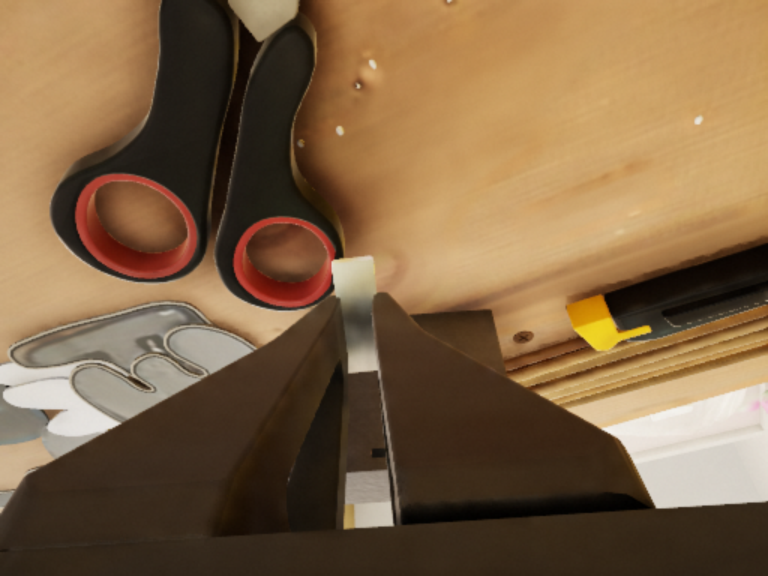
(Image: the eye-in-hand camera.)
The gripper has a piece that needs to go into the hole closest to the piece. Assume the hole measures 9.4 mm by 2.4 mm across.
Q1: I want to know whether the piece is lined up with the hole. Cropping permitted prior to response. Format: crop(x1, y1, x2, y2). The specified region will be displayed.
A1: crop(220, 240, 490, 510)
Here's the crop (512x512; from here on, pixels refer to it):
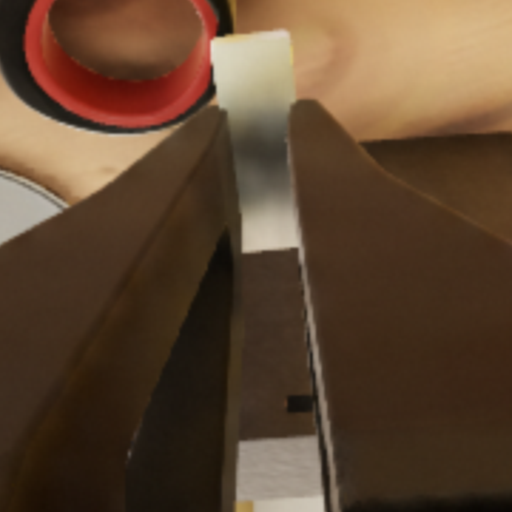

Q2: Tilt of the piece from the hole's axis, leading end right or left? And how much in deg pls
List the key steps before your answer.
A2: Leading end at (275, 246)
20 mm back along its center line: (257, 112)
If it were straight, that would be at (263, 142)
The difference has a component of 4.1 px left
At about 9.39 px/mm, that's 4.1 / 9.39 = 0.4 mm
Its back end leans asin(0.4 / 20) = 1° that way, so its leading end points right
Answer: 1 degree right

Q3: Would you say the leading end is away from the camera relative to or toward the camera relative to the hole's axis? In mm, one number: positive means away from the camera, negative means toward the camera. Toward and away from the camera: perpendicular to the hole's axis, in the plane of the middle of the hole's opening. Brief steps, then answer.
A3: Leading end at (275, 246), hole at (321, 402)
Gap along the axis ≈ 26.7 mm
Pushed straight in, it lands at (286, 351)
Its miss has a component of 53.8 px away from the camera
Scale that way ≈ 6.85 px/mm
Offset = 53.8 / 6.85 = 7.9 mm
Answer: +7.9

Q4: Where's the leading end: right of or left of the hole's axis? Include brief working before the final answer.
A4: Leading end at (275, 246), hole at (321, 402)
Gap along the axis ≈ 26.7 mm
Pushed straight in, it lands at (286, 351)
Its miss has a component of 29.8 px left
Scale that way ≈ 7.36 px/mm
Offset = 29.8 / 7.36 = 4.0 mm
Answer: Left

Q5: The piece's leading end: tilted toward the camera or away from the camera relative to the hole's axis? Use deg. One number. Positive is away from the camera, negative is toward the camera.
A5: -14

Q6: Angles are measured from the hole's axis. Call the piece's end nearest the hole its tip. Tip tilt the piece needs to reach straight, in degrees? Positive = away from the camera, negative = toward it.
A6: +14°

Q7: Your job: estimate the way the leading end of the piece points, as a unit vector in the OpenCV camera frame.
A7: [0.08, 0.81, 0.58]

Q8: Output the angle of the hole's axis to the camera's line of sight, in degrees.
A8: 25

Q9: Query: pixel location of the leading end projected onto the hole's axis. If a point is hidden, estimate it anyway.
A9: (314, 301)

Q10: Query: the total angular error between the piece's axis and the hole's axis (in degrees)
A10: 14
